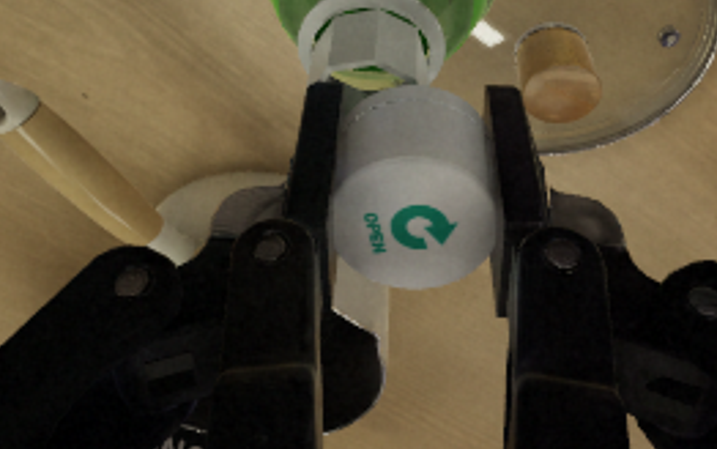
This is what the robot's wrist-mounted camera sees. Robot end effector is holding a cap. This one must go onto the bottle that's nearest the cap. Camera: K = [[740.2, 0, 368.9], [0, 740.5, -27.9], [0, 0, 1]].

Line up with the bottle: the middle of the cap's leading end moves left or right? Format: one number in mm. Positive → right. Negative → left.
-10

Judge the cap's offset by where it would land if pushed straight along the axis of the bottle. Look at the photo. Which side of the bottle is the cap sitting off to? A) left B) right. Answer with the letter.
B

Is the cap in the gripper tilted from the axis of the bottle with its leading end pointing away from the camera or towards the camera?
away

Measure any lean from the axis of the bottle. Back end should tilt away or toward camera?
away

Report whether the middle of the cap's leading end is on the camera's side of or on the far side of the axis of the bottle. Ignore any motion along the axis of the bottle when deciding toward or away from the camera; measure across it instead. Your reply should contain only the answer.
far side
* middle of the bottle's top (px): (366, 107)
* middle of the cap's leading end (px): (413, 148)
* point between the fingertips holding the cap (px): (413, 119)
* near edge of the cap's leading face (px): (418, 83)
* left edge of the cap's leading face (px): (336, 143)
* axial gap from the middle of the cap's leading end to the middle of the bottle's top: 7 mm
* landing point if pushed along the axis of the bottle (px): (413, 121)
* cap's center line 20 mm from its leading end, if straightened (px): (412, 234)
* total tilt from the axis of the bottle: 6 deg
